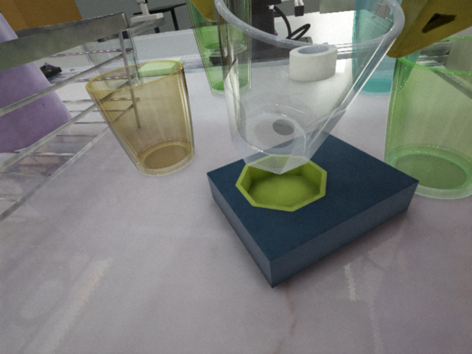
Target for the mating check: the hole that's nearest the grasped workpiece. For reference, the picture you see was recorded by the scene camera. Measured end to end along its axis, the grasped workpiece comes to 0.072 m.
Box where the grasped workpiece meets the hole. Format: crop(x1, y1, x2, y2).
crop(120, 0, 400, 280)
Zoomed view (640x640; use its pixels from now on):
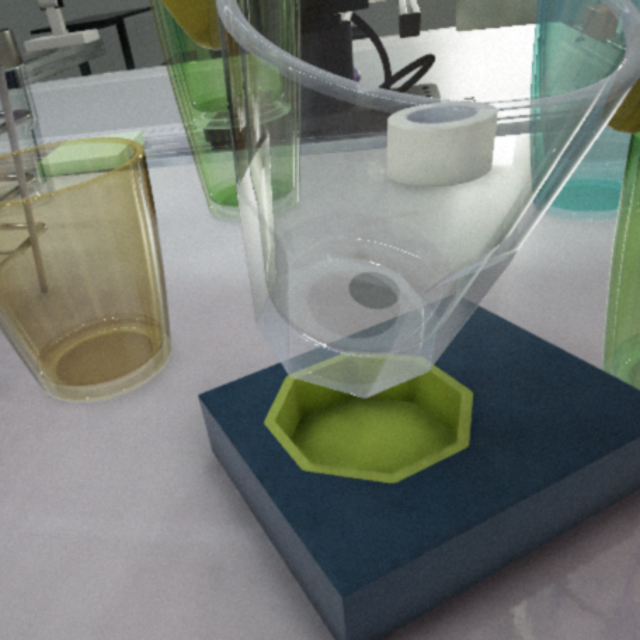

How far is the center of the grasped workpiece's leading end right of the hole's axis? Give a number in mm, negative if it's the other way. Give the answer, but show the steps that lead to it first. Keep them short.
Lower end at (348, 322), hole at (367, 407)
Gap along the axis ≈ 26.1 mm
Pushed straight in, it lands at (352, 402)
Its miss has a component of 15.4 px left
Scale that way ≈ 3.61 px/mm
Offset = 15.4 / 3.61 = 4.3 mm
=> -4.3

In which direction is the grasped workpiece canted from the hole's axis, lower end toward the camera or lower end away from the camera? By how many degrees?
17° away

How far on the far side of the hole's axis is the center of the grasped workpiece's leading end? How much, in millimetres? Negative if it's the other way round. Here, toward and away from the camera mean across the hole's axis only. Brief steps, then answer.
Lower end at (348, 322), hole at (367, 407)
Gap along the axis ≈ 26.1 mm
Pushed straight in, it lands at (352, 402)
Its miss has a component of 5.9 px away from the camera
Scale that way ≈ 2.23 px/mm
Offset = 5.9 / 2.23 = 2.6 mm
=> 2.6

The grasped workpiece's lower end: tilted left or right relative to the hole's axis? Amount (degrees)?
12° left

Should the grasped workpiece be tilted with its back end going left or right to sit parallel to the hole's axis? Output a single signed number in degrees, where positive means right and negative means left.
-12

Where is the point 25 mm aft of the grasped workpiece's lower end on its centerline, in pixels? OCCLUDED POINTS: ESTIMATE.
(367, 245)

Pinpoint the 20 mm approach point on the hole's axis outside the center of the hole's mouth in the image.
(366, 347)

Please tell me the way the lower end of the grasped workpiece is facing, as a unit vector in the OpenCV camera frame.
[-0.05, 0.55, 0.83]

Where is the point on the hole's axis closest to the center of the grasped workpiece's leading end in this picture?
(365, 326)
